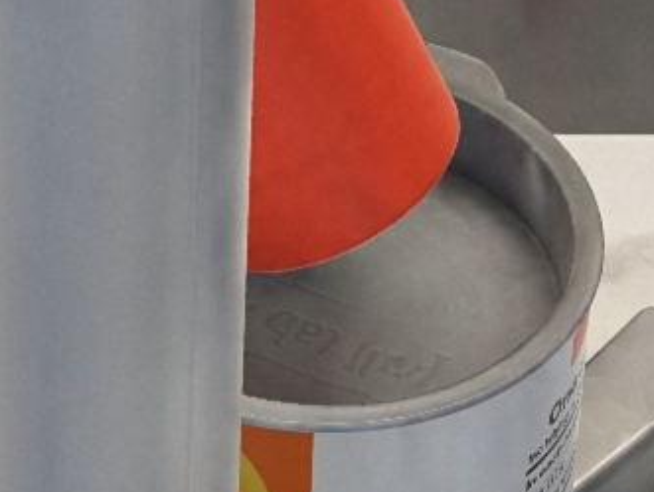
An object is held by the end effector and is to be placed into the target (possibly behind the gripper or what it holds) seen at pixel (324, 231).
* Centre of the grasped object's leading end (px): (329,180)
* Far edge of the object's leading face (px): (336,96)
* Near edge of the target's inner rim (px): (320,404)
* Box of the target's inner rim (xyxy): [75, 73, 572, 404]
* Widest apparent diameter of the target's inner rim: 497 px
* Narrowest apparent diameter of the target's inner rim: 328 px
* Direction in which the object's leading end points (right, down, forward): [0.42, 0.75, 0.51]
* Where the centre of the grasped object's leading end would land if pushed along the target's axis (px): (327,234)
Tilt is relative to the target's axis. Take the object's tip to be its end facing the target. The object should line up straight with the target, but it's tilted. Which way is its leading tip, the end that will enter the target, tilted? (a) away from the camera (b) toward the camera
b
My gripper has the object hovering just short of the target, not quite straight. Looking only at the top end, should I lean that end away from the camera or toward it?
Toward the camera.
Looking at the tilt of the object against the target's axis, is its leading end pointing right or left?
Right
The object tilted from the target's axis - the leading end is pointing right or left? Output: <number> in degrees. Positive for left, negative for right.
-25
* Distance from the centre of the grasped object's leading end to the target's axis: 0.7 mm
